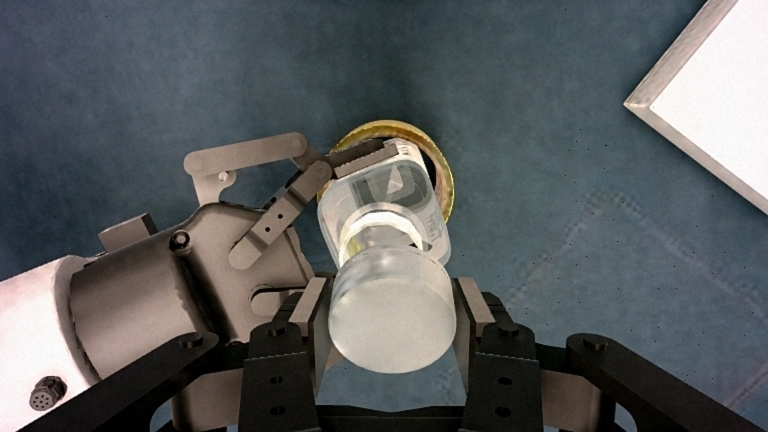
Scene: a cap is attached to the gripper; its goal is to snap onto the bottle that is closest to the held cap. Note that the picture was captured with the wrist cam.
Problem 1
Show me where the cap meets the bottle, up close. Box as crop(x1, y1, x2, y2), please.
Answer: crop(280, 170, 470, 360)
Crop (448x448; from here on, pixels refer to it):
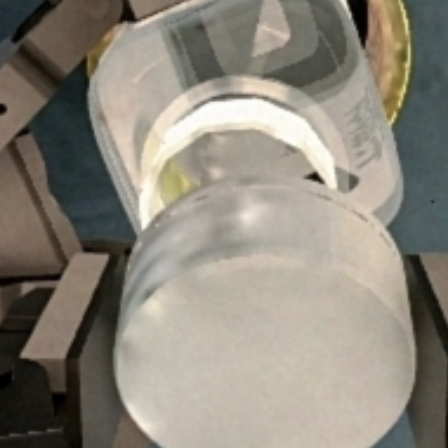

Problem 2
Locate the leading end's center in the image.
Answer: [265, 290]

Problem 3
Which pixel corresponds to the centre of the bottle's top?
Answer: [239, 217]

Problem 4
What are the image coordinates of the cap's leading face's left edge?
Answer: [125, 283]

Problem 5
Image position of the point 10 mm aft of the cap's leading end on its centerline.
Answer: [264, 336]

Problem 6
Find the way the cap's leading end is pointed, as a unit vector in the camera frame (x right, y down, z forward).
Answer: [0.02, -0.48, 0.87]

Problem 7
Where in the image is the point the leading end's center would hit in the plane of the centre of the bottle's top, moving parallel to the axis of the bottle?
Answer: [266, 218]

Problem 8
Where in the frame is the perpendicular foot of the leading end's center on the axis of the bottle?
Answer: [232, 288]

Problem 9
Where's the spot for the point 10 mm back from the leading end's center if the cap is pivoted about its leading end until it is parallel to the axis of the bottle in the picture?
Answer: [264, 321]

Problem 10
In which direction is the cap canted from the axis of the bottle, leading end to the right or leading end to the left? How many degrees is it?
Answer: 1 degree left

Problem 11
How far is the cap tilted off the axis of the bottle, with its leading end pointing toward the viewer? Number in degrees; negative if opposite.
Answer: 14

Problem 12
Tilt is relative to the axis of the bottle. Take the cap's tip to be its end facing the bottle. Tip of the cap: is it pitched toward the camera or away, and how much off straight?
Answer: Toward, 14°

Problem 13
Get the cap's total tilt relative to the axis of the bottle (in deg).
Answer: 14
